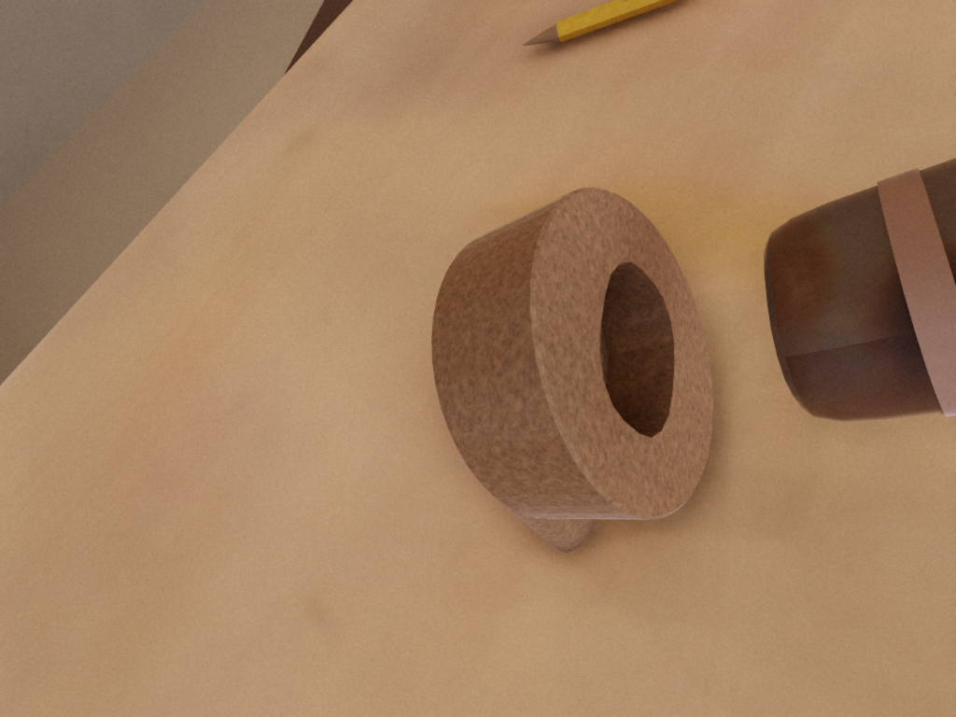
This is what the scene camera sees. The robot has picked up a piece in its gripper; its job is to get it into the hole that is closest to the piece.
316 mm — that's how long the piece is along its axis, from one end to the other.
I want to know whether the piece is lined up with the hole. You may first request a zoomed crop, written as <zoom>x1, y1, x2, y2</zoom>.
<zoom>500, 180, 940, 620</zoom>
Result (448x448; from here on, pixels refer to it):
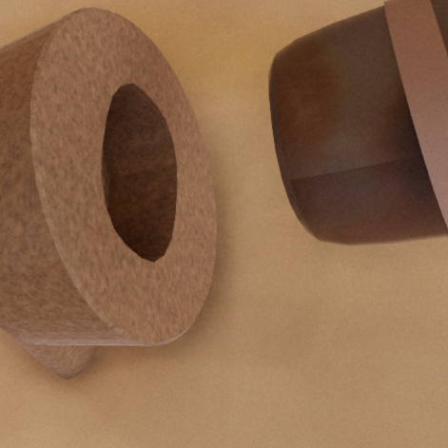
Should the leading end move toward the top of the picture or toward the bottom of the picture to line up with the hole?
up
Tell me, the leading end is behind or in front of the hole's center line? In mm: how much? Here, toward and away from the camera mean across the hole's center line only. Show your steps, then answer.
Leading end at (292, 146), hole at (142, 169)
Gap along the axis ≈ 25.9 mm
Pushed straight in, it lands at (133, 180)
Its miss has a component of 11.5 px toward the viewer
Scale that way ≈ 2.73 px/mm
Offset = 11.5 / 2.73 = 4.2 mm
So: in front, 4.2 mm
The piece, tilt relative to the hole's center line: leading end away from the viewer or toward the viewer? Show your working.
If it were straight, the piece would be seen about 75° from end-on
It's seen about 79° from end-on
Its back end leans 79 - 75 = 4° away from the viewer, so its leading end points toward the viewer
So: toward
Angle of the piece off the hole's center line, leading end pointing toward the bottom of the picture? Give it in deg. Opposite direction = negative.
2
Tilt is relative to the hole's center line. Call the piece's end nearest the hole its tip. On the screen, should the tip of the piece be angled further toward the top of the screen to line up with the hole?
Yes
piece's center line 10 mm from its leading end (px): (374, 126)
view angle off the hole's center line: 63°
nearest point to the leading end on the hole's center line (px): (298, 134)
